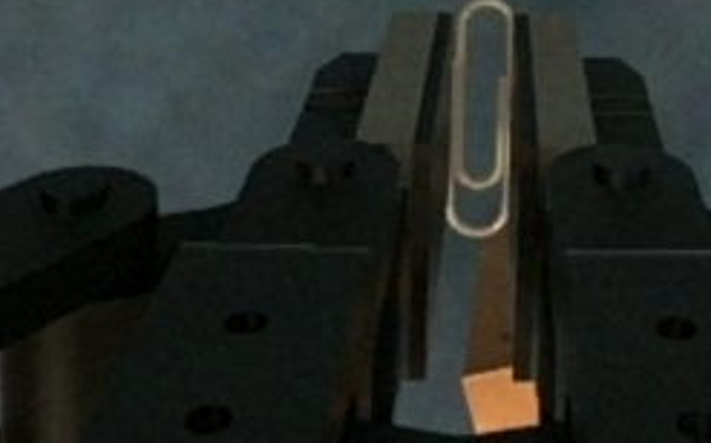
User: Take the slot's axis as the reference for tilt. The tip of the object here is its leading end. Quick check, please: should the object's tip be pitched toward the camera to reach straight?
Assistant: Yes
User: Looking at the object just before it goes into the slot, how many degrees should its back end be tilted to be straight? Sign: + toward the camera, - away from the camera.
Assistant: -3.1°
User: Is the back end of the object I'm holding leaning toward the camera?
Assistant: Yes.
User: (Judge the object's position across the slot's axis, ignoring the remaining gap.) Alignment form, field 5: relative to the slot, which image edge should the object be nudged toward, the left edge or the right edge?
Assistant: Right edge
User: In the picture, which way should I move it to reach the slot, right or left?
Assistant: right
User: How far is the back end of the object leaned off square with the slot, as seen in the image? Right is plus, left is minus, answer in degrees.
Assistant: 15.6°
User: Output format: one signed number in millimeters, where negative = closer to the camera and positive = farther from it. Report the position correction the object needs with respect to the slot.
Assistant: 4.6
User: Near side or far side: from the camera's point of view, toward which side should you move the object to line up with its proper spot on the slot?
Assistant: Far side
